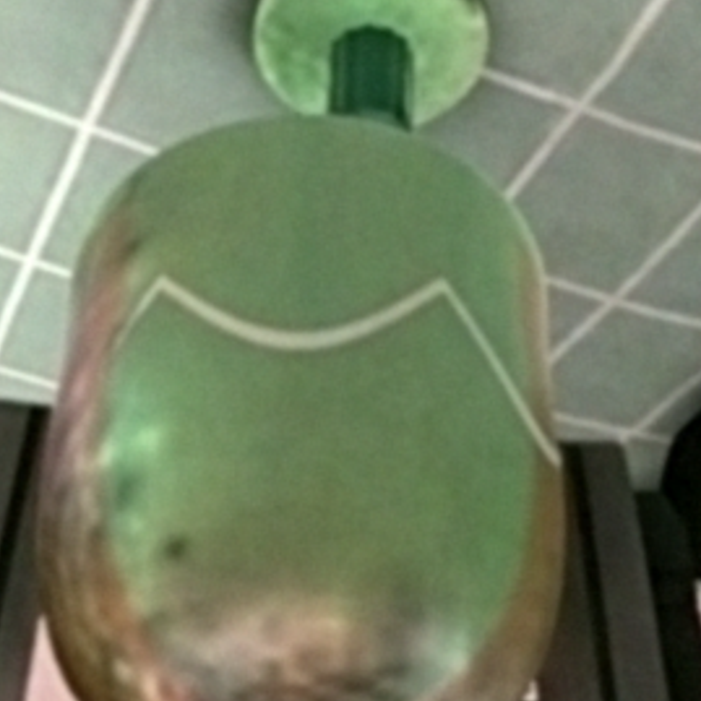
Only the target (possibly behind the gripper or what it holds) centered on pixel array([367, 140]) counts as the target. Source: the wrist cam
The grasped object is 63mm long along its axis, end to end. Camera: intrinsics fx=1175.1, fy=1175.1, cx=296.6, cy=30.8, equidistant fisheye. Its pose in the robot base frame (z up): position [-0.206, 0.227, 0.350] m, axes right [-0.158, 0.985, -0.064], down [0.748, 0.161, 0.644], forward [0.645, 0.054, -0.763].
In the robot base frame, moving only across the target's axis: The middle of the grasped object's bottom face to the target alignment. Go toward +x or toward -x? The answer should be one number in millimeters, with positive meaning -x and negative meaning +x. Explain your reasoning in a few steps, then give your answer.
Move to the right ≈ 7.1 mm, along [-0.15, 0.99, 0.00]
Move away from the viewer ≈ 4.4 mm, along [0.99, 0.15, 0.00]
x: 7.1 × -0.15 + 4.4 × 0.99 = 3.3 mm
Final answer: -3.3
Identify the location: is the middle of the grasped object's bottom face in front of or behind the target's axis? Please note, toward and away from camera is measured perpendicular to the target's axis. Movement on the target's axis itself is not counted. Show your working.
Leading end at (307, 313), target at (367, 140)
Gap along the axis ≈ 35.9 mm
Pushed straight on, it lands at (321, 117)
Its miss has a component of 21.0 px toward the viewer
Scale that way ≈ 4.74 px/mm
Offset = 21.0 / 4.74 = 4.4 mm
Final answer: In front
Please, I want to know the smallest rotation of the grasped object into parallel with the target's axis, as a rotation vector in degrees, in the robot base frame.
[0, 14, 0]
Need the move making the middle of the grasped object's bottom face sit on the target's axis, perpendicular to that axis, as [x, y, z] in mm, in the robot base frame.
[3.3, 7.7, 0.0]
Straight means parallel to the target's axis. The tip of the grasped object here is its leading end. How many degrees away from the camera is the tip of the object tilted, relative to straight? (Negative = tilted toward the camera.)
13°
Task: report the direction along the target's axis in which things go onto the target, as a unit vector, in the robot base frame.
[0.00, 0.00, -1.00]
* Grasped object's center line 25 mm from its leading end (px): (303, 457)
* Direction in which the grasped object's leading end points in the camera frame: [0.02, -0.45, 0.89]
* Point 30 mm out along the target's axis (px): (362, 300)
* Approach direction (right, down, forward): [0.06, -0.64, 0.76]
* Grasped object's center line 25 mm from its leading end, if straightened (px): (294, 486)
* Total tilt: 14°
